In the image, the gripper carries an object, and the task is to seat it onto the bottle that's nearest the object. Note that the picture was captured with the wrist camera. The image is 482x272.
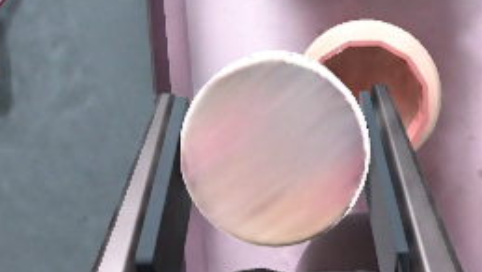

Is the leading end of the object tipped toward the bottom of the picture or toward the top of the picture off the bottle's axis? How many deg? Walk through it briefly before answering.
Leading end at (275, 133)
10 mm back along its center line: (275, 141)
If it were straight, that would be at (268, 140)
The difference has a component of 1.0 px toward the bottom of the picture
At about 4.43 px/mm, that's 1.0 / 4.43 = 0.2 mm
Its tail end leans asin(0.2 / 10) = 1° that way, so its leading end points toward the top of the picture
=> up, 1 degree
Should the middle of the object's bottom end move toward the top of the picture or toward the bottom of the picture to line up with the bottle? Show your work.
Leading end at (275, 133), bottle at (366, 102)
Gap along the axis ≈ 20.4 mm
Pushed straight on, it lands at (288, 120)
Its miss has a component of 20.3 px toward the bottom of the picture
Scale that way ≈ 3.57 px/mm
Offset = 20.3 / 3.57 = 5.7 mm
=> up
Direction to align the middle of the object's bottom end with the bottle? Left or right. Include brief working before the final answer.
Leading end at (275, 133), bottle at (366, 102)
Gap along the axis ≈ 20.4 mm
Pushed straight on, it lands at (288, 120)
Its miss has a component of 78.0 px left
Scale that way ≈ 3.52 px/mm
Offset = 78.0 / 3.52 = 22.2 mm
=> right
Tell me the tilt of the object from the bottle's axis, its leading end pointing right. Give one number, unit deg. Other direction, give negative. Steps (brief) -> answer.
Leading end at (275, 133)
10 mm back along its center line: (275, 141)
If it were straight, that would be at (268, 140)
The difference has a component of 6.7 px right
At about 4.28 px/mm, that's 6.7 / 4.28 = 1.6 mm
Its tail end leans asin(1.6 / 10) = 9° that way, so its leading end points left
=> -9
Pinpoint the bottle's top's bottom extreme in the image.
(366, 165)
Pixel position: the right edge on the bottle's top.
(430, 103)
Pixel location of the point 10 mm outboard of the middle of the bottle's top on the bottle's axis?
(365, 106)
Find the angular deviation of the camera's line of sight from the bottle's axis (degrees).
7 degrees
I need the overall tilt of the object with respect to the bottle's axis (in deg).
9 degrees
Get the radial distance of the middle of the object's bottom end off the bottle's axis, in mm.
22.9 mm
